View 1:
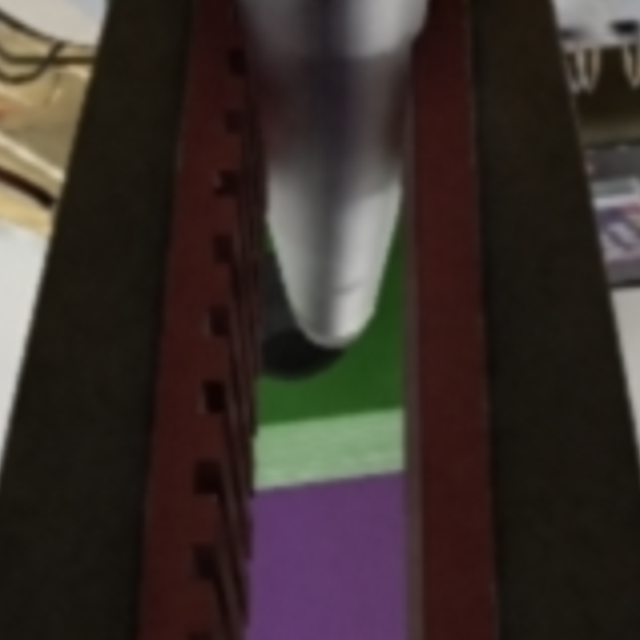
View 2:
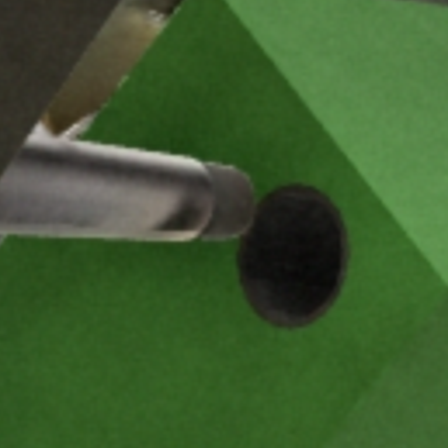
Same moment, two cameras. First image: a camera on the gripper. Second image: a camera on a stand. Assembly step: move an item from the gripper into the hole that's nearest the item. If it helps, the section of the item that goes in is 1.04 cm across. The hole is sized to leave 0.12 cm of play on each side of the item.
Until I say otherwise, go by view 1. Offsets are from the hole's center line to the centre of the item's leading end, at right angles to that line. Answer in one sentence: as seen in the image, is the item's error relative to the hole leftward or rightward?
Its error is rightward.
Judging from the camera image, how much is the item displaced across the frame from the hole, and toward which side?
5 mm toward the right
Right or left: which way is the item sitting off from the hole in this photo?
right
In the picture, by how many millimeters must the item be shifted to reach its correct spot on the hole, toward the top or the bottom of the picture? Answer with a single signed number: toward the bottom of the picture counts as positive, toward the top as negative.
-2 mm
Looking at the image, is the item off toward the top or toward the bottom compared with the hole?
It's off toward the bottom of the image.
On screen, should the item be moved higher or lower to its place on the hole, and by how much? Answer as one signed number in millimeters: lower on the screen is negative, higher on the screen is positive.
+2 mm
